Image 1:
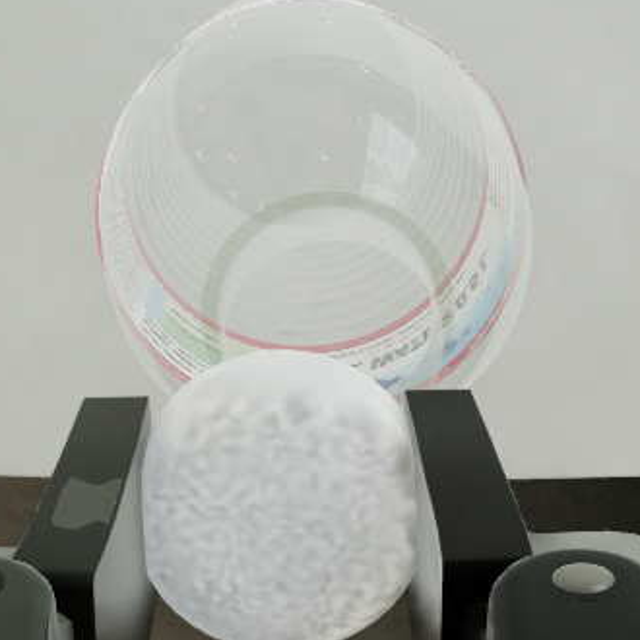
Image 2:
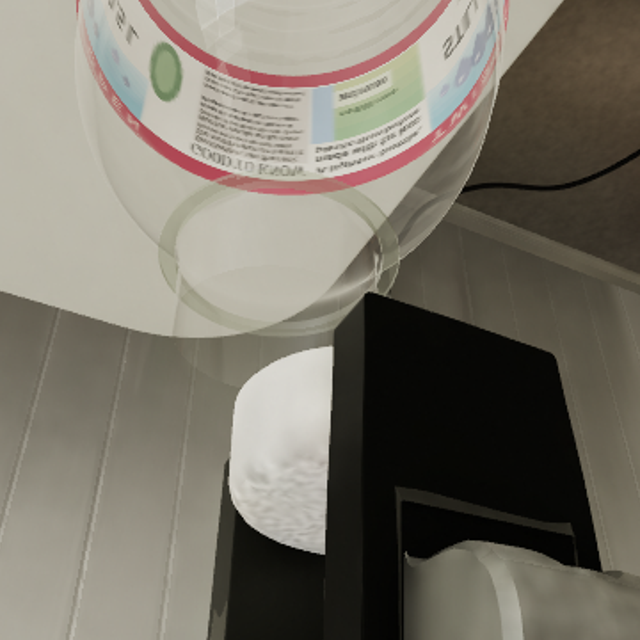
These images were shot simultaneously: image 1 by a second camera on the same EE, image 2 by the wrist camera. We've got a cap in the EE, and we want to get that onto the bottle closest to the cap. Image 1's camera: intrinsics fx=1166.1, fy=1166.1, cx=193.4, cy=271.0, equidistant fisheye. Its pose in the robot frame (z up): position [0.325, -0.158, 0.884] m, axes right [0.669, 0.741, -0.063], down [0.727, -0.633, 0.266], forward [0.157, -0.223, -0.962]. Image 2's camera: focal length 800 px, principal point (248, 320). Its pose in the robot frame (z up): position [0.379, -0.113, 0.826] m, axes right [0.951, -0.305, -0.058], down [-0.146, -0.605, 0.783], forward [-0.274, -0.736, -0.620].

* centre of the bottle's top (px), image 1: (333, 347)
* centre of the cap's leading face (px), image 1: (282, 481)
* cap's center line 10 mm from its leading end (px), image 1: (280, 525)
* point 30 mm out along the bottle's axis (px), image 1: (352, 477)
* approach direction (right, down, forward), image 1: [0.06, -0.27, 0.96]
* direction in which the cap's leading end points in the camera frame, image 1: [0.08, -0.24, 0.97]
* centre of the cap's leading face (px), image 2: (358, 416)
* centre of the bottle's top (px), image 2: (274, 335)
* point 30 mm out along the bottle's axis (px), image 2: (260, 617)
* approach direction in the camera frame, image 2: [0.06, -0.78, 0.62]
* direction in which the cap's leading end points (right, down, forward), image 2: [0.09, -0.79, 0.61]
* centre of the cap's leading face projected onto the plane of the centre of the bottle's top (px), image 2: (358, 390)
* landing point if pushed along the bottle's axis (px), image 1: (281, 466)
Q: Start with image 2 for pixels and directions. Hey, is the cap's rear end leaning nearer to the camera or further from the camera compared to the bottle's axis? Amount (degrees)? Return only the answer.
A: 0.4° further
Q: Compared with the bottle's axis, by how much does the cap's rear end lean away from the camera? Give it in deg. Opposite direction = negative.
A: 0.4
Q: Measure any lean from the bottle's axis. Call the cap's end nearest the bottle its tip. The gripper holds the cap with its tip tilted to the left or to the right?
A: The tip is tilted to the right.
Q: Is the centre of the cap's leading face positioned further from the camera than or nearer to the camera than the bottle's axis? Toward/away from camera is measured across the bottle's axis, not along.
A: further
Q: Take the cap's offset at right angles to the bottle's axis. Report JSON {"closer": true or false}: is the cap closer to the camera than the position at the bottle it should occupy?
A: {"closer": false}
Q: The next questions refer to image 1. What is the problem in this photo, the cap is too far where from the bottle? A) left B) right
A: A
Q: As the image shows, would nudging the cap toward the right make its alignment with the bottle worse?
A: No
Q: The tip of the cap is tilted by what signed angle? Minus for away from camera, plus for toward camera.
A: -1.6°
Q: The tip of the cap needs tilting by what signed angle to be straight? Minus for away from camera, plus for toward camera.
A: +1.6°
